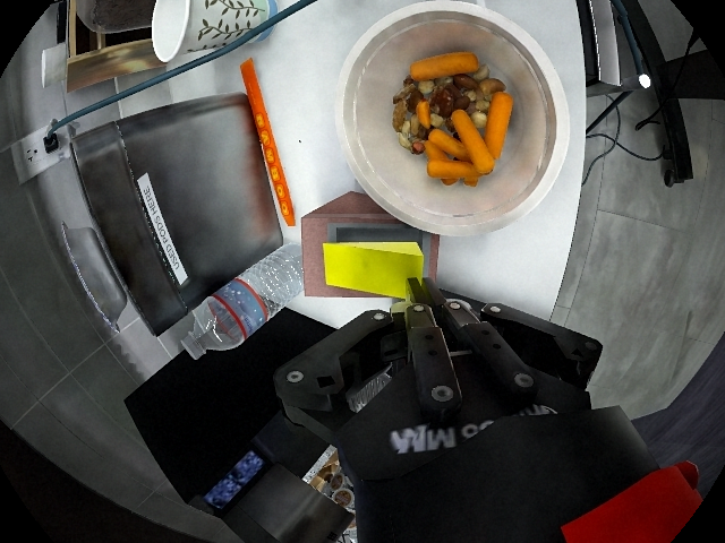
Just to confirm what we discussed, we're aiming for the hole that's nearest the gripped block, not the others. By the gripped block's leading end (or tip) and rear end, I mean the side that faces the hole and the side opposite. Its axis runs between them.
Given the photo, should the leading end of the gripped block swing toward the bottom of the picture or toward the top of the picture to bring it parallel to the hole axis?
down
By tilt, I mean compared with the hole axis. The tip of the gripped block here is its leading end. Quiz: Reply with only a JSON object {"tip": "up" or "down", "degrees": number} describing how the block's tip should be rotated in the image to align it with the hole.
{"tip": "down", "degrees": 5}
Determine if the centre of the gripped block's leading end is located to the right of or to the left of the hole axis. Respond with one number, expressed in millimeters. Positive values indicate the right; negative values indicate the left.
-8.3
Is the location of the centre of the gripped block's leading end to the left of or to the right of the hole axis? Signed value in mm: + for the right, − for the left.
-8.3
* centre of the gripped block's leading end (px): [370, 263]
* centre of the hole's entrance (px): [379, 251]
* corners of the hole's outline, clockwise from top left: [336, 227], [423, 229], [420, 273], [336, 272]
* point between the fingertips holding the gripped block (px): [417, 292]
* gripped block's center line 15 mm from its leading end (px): [370, 272]
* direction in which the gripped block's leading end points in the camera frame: [0.00, -0.40, 0.92]
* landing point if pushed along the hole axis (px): [368, 251]
